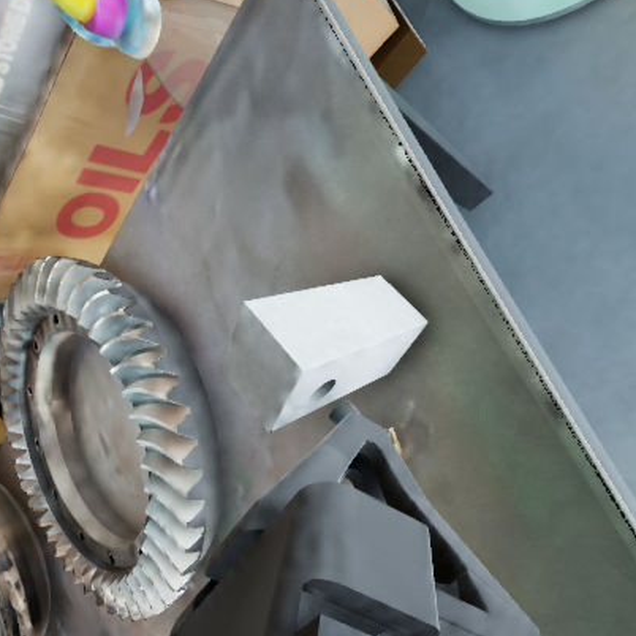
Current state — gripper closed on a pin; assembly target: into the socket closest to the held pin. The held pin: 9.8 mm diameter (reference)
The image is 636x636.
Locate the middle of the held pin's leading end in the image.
[338, 408]

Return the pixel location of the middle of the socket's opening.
[322, 391]

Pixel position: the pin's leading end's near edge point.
[336, 405]

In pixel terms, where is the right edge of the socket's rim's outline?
[335, 380]

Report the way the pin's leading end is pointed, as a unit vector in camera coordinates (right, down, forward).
[-0.64, -0.71, 0.30]

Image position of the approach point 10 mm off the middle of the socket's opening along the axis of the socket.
[340, 412]

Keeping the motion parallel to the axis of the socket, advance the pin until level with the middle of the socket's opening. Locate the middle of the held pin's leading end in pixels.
[328, 396]

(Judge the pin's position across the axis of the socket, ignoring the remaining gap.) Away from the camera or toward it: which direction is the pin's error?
Away from the camera.

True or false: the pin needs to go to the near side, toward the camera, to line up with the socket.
True
